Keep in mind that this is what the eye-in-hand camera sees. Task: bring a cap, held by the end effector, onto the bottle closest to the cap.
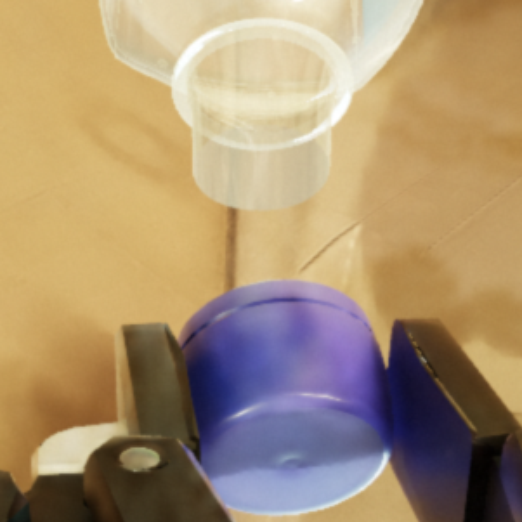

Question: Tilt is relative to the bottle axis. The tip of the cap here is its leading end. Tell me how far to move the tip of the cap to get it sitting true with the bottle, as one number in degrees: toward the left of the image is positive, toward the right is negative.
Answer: -7°

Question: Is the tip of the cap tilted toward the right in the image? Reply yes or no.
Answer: no

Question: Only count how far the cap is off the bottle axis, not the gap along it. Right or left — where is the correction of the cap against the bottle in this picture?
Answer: Left

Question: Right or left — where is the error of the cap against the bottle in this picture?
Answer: Right

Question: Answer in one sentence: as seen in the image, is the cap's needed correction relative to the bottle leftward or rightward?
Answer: Its needed correction is leftward.

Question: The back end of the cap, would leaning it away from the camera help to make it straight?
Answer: Yes

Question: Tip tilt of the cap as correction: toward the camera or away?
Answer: As correction, the tip should be tilted 9° toward the camera.

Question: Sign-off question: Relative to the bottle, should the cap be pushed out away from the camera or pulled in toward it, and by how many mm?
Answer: Out away from the camera, 3.9 mm

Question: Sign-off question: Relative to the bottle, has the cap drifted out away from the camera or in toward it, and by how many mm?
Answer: In toward the camera, 3.9 mm
